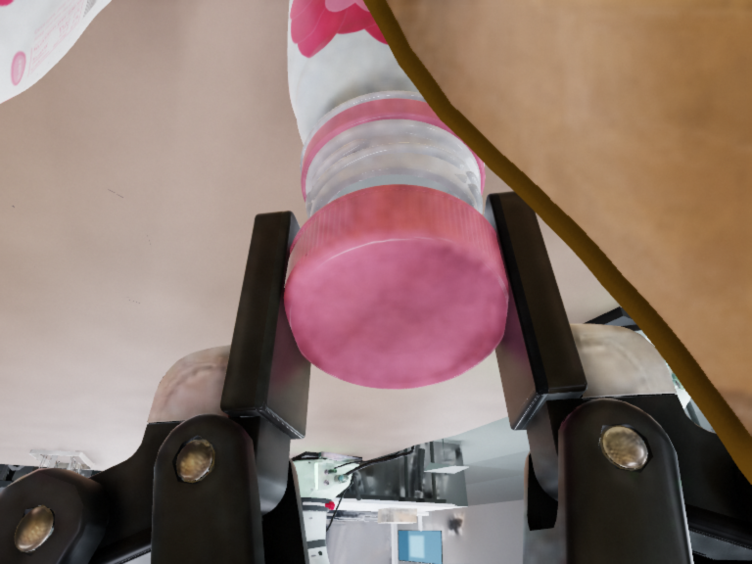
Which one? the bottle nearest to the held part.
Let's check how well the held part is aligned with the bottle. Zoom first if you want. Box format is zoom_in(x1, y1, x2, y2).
zoom_in(210, 10, 590, 390)
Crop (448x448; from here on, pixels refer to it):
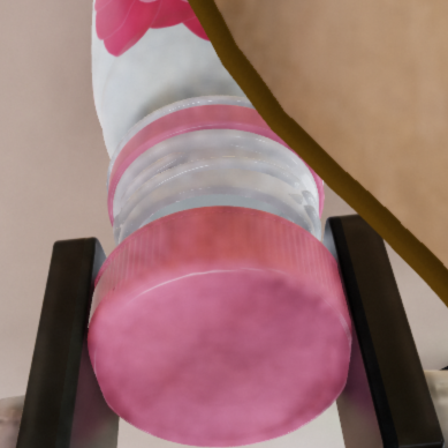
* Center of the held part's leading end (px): (218, 319)
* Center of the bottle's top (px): (216, 261)
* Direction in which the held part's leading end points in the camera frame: [0.01, -0.67, 0.75]
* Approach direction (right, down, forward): [0.00, -0.84, 0.54]
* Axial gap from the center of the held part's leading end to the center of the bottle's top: 12.6 mm
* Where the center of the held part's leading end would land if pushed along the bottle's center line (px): (216, 259)
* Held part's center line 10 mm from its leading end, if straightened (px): (219, 375)
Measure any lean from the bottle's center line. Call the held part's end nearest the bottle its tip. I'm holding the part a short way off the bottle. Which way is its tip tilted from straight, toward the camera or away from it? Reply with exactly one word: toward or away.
away
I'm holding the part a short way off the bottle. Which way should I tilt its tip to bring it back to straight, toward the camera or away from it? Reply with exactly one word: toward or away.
toward
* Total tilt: 15.5°
